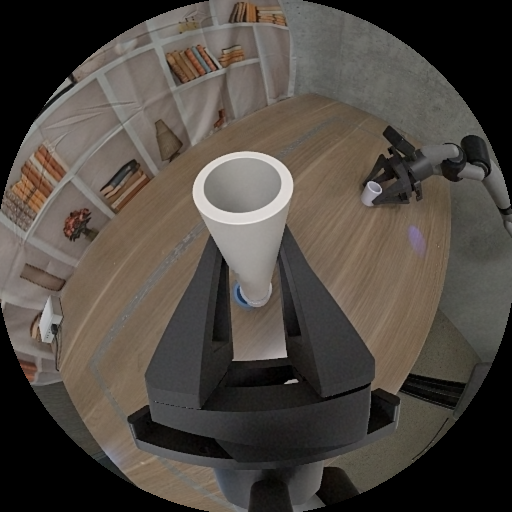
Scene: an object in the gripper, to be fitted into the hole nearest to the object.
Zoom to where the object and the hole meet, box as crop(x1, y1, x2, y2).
crop(210, 250, 310, 350)
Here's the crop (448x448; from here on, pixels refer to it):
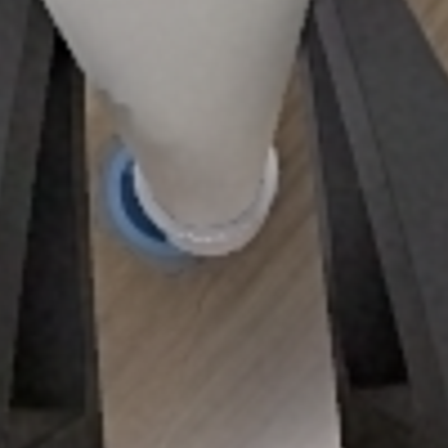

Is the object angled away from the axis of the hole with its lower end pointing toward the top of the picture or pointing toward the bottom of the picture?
Up

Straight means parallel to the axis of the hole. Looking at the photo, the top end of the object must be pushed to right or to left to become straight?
left

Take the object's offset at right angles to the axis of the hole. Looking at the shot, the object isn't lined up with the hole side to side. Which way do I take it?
Left

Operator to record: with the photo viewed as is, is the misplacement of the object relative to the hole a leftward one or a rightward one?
Rightward

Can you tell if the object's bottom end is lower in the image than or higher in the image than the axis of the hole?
Lower

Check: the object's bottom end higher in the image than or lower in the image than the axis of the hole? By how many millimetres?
Lower, 5.5 mm

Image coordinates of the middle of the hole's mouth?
(175, 186)

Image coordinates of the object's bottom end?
(209, 196)

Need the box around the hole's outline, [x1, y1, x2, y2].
[119, 131, 233, 243]

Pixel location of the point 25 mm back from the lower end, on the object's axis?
(207, 182)

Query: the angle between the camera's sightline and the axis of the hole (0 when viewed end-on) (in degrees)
14°

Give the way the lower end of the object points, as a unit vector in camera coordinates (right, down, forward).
[0.02, 0.35, 0.94]

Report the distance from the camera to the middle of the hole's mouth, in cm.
24.0 cm

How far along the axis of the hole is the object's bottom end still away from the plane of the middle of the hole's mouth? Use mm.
Can't tell exactly from nearly end-on: about 4 to 29 mm. A look from the side would settle it.

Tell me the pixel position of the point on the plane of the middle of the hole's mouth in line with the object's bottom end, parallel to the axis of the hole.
(213, 204)
